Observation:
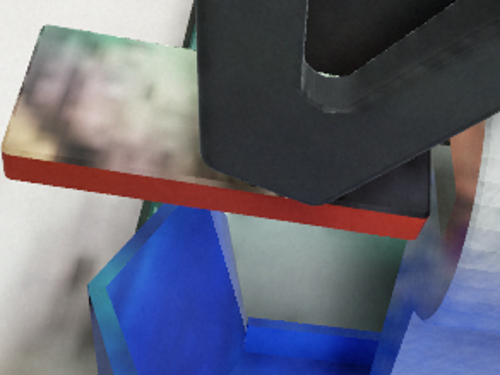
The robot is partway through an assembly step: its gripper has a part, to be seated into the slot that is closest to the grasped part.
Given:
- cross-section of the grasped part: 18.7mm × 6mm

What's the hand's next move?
Twist the part 17.9° counterclockwise, as seen from its rear end. Then slide it straight in.
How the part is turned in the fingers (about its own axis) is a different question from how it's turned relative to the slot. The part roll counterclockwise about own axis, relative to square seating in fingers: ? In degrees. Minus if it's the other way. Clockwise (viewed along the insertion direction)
-15.8
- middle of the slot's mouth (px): [442, 165]
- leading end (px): [425, 164]
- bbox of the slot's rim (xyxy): [431, 97, 456, 241]
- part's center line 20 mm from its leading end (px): [261, 137]
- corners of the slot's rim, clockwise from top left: [444, 97], [456, 195], [441, 241], [431, 140]
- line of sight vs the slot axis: 78.1°
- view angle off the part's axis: 77.6°
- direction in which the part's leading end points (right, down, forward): [0.97, 0.17, 0.18]
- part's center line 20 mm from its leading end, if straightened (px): [261, 138]
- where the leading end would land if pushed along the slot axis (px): [442, 167]
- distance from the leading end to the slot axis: 0 mm
